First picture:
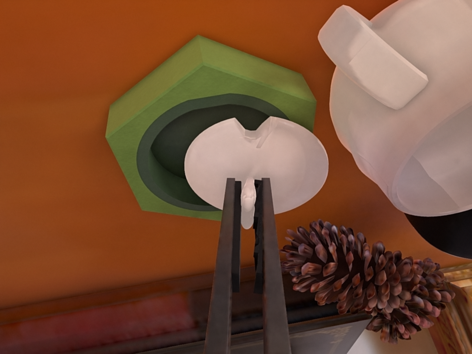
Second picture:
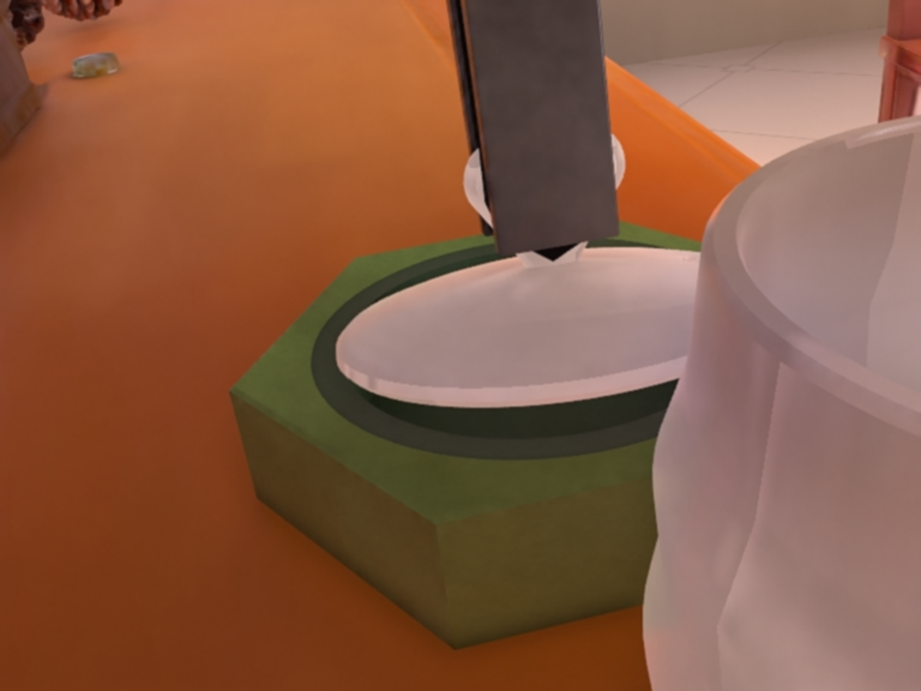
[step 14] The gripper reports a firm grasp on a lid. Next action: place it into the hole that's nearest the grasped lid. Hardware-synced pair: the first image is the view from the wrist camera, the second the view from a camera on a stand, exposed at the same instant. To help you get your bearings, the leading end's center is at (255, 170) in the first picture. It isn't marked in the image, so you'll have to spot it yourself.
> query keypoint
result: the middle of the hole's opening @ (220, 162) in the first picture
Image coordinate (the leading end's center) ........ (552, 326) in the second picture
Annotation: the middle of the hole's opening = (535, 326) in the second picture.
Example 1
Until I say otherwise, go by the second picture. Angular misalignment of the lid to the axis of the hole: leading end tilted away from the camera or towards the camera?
Towards
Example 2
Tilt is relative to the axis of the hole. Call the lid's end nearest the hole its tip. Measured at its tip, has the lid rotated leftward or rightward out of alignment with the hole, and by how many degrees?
Rightward, 2.9°
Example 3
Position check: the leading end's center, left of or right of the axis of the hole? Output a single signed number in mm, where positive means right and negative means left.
+3.2
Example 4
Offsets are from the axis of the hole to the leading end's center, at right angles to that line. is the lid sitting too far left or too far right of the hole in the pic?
too far right
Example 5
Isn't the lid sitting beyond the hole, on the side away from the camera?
No
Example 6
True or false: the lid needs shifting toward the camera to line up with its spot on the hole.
False
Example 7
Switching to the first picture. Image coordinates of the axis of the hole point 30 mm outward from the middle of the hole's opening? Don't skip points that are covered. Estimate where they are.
(228, 205)
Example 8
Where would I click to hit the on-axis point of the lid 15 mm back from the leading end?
(255, 192)
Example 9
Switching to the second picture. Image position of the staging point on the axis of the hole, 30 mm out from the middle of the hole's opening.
(523, 179)
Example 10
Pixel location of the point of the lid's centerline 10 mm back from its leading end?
(545, 270)
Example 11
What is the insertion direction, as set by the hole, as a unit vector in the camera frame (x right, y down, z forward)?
[0.11, 0.87, 0.48]
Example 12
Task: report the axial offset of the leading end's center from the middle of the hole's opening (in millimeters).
9.2 mm
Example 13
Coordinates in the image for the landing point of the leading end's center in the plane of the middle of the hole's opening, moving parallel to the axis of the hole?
(555, 371)
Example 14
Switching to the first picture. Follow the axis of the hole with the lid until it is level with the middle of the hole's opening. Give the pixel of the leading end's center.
(252, 158)
